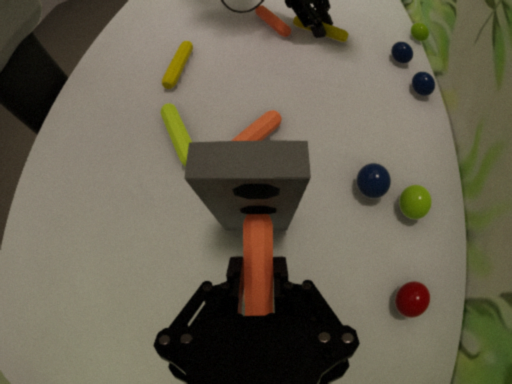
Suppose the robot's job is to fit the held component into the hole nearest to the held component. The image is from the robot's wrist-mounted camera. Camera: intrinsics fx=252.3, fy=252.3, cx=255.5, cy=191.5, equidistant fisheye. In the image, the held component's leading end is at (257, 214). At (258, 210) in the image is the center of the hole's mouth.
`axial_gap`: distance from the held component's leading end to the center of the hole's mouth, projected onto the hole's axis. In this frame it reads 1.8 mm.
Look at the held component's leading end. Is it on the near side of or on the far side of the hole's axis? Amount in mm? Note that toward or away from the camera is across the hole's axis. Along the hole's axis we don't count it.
Unclear from this view: somewhere between 1.0 mm to the near side and 10.0 mm to the far side. I'd look again from closer, or from another side.

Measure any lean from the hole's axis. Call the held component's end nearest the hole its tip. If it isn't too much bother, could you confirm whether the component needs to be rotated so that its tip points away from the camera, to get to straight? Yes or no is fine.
Yes

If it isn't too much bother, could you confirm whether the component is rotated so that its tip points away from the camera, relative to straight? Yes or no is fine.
No
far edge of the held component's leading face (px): (257, 214)
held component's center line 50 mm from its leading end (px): (258, 289)
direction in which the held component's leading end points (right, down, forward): [-0.01, -1.00, 0.09]
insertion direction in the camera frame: [0.01, -0.94, 0.33]
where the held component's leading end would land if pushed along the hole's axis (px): (257, 211)
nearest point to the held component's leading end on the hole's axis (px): (258, 213)
